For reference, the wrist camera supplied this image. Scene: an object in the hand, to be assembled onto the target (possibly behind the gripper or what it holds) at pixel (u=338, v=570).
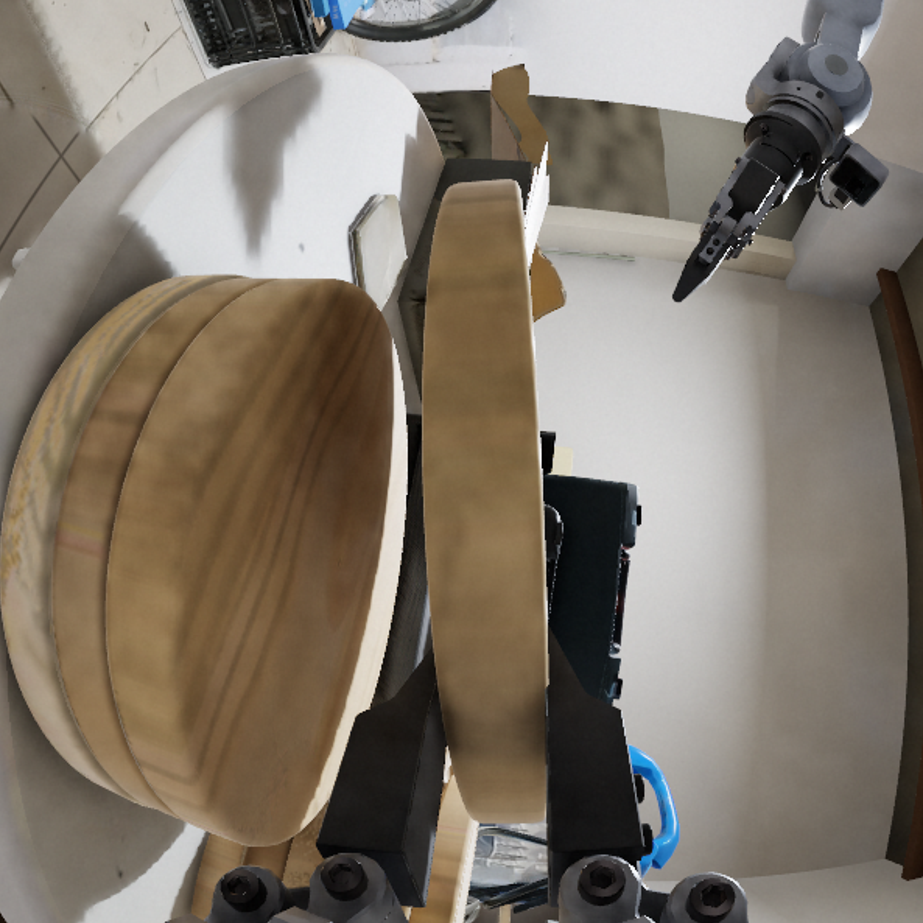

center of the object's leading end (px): (479, 503)
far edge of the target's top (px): (400, 566)
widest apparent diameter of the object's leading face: 634 px
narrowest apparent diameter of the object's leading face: 75 px
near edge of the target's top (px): (172, 577)
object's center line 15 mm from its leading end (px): (523, 501)
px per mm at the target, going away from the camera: 0.9
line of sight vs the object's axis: 84.8°
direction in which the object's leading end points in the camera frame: [-1.00, 0.05, 0.08]

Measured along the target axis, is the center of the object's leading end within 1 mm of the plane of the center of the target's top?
no
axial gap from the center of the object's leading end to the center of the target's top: 49 mm
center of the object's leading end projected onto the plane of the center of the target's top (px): (342, 485)
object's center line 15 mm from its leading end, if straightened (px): (523, 508)

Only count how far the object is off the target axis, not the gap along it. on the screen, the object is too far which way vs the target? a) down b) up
b

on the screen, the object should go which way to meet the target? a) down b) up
a

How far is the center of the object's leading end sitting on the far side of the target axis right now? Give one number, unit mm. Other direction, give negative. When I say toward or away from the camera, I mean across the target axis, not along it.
-8

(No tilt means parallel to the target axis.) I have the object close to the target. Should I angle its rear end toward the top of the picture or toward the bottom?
Bottom
